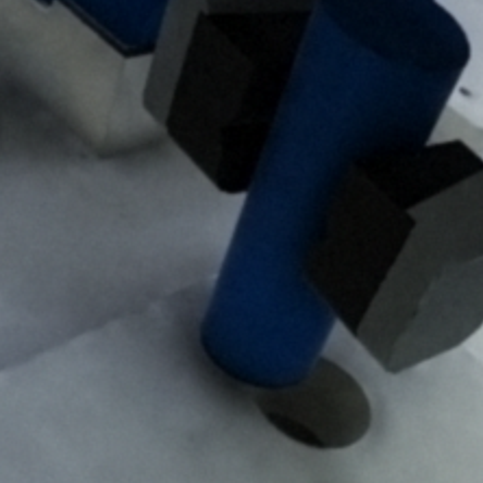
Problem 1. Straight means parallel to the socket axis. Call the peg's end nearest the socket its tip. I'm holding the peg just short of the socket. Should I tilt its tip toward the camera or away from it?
Toward the camera.

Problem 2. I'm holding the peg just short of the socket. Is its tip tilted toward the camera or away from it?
Away from the camera.

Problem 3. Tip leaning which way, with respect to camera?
Away from the camera.

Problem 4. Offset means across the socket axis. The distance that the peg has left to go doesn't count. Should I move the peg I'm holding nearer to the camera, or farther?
I should move it nearer.

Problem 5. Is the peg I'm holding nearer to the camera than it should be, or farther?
It's farther than it should be.

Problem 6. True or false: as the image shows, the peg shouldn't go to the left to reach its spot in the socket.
True
